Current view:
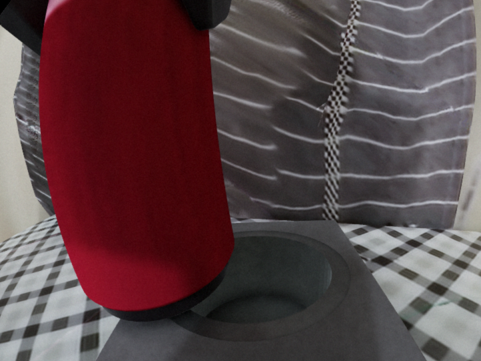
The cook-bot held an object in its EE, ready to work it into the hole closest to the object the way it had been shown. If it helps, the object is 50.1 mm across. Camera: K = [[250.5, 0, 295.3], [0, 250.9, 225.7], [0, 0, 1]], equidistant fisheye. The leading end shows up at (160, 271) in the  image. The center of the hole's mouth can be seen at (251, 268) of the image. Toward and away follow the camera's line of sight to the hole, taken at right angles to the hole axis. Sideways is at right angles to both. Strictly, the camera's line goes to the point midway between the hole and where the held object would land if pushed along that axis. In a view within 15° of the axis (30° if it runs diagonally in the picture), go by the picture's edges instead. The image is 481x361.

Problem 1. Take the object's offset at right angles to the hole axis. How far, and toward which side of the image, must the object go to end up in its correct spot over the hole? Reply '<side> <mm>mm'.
right 29.4mm

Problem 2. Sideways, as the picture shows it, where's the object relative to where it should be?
Too far left

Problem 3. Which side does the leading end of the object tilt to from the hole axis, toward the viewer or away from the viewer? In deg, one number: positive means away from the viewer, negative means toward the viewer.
5

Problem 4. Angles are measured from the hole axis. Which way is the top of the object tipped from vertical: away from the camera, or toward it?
toward

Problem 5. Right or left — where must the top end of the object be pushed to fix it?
It must be pushed to the right.

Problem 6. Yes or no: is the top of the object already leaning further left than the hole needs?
yes
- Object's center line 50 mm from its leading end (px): (126, 103)
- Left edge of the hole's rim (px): (173, 282)
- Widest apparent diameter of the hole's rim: 159 px
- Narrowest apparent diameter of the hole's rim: 86 px
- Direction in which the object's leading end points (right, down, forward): [0.00, 0.89, 0.46]
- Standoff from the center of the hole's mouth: 3.1 mm
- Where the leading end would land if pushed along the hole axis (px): (163, 279)
